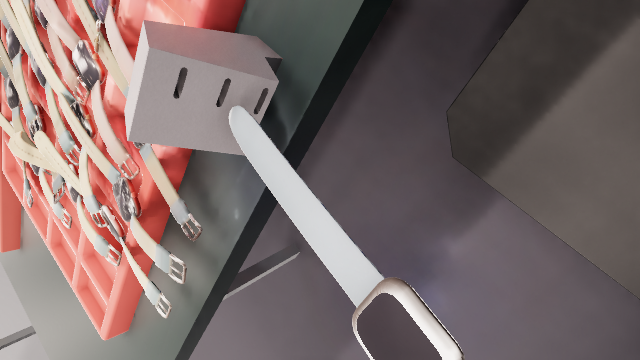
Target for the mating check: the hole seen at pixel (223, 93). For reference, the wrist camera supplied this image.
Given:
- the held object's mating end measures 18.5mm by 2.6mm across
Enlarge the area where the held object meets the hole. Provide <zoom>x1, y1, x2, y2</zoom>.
<zoom>170, 30, 330, 190</zoom>
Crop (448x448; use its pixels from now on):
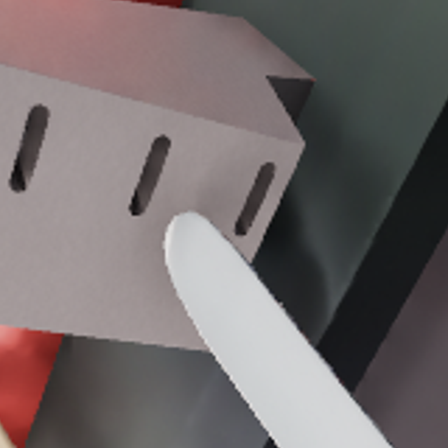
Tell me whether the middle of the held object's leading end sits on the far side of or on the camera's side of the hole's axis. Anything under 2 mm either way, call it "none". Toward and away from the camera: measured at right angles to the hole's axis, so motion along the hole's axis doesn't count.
Far side
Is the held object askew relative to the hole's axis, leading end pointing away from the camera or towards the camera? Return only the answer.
Towards
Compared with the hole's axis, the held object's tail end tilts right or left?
Right
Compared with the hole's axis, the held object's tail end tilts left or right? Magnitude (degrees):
10° right
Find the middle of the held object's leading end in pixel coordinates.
(172, 228)
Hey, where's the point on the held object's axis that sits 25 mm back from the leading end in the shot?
(225, 300)
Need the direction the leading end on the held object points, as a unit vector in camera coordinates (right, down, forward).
[-0.55, -0.67, 0.51]
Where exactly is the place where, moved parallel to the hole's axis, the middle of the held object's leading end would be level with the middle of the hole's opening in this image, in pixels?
(165, 209)
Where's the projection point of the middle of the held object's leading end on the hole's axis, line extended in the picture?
(157, 195)
